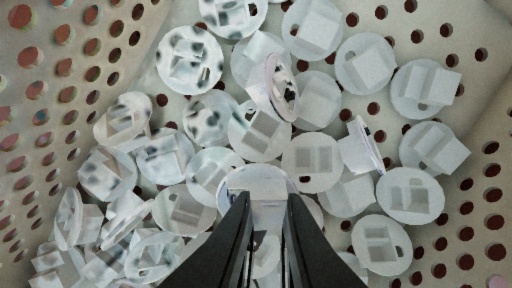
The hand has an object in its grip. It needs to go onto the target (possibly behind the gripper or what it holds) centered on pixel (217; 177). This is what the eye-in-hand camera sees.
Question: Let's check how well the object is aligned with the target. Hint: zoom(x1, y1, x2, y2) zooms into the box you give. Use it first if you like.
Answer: zoom(160, 78, 370, 288)
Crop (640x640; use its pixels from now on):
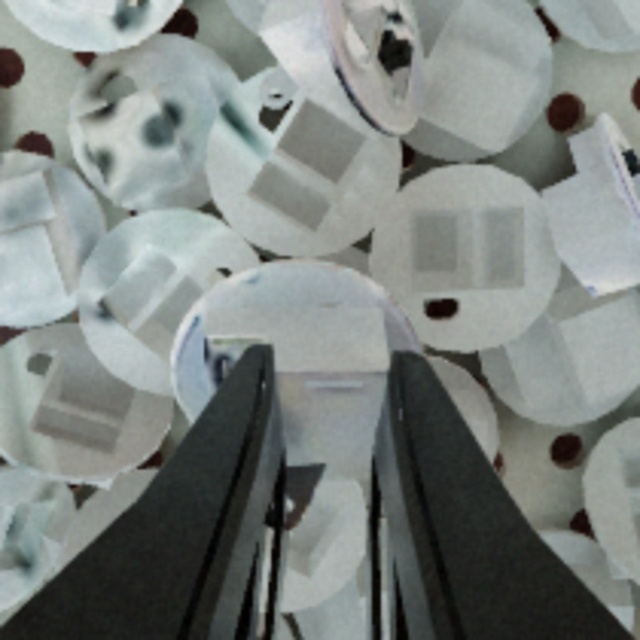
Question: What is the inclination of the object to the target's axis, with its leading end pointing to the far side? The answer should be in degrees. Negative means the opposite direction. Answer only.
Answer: -16
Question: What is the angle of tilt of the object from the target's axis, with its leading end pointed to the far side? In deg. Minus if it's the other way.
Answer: -16
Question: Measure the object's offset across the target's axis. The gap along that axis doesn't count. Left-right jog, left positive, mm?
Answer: 19.9 mm
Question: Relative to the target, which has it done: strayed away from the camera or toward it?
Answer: toward
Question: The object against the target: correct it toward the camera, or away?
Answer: away
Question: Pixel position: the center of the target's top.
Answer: (173, 303)
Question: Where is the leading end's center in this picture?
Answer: (295, 361)
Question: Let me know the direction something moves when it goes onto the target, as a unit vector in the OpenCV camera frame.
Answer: [-0.02, -0.14, 0.99]
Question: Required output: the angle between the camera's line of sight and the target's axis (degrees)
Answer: 17°
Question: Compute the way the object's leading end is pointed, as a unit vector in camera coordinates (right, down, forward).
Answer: [-0.01, -0.42, 0.91]
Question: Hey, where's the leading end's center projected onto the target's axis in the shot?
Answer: (146, 365)
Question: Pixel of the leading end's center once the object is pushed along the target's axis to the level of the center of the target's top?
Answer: (291, 300)
